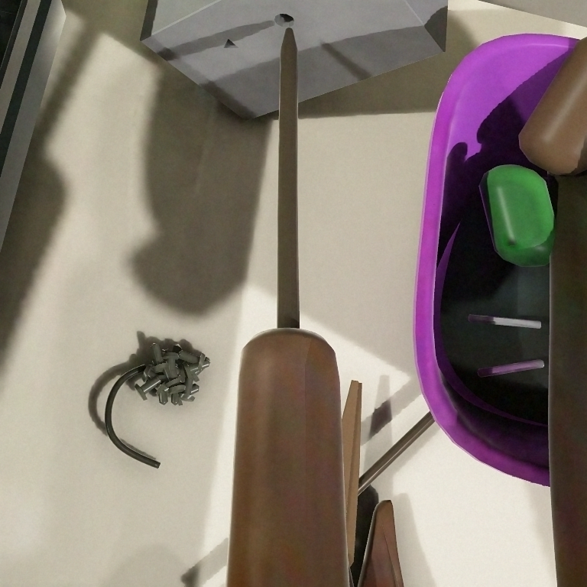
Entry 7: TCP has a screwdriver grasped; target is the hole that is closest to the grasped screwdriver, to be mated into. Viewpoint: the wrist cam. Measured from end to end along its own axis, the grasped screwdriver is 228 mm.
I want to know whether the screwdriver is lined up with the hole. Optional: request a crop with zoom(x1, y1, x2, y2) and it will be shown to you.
zoom(210, 0, 360, 150)
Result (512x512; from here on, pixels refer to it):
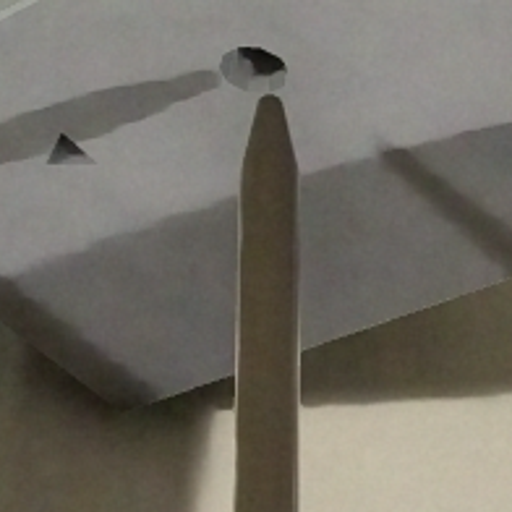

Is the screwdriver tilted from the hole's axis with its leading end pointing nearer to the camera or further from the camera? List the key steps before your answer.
Leading end at [270, 104]
30 mm back along its center line: [268, 348]
If it were straight, that would be at [230, 388]
The difference has a component of 38.7 px nearer to the camera
At about 6.52 px/mm, that's 38.7 / 6.52 = 5.9 mm
Its tail end leans asin(5.9 / 30) = 11° that way, so its leading end points further from the camera
=> further

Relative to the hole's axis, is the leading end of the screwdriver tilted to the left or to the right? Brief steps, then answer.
Leading end at [270, 104]
30 mm back along its center line: [268, 348]
If it were straight, that would be at [230, 388]
The difference has a component of 31.8 px to the right
At about 11.61 px/mm, that's 31.8 / 11.61 = 2.7 mm
Its tail end leans asin(2.7 / 30) = 5° that way, so its leading end points to the left
=> left

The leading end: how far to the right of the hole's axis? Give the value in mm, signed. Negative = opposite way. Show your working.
Leading end at [270, 104], hole at [254, 70]
Gap along the axis ≈ 6.0 mm
Pushed straight in, it lands at [277, 50]
Its miss has a component of 20.3 px to the right
Scale that way ≈ 10.8 px/mm
Offset = 20.3 / 10.8 = 1.9 mm
=> 1.9

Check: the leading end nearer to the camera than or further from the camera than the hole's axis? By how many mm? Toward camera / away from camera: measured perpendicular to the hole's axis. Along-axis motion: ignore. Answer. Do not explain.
nearer, 3.1 mm

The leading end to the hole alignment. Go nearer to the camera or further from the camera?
further
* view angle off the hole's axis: 50 degrees
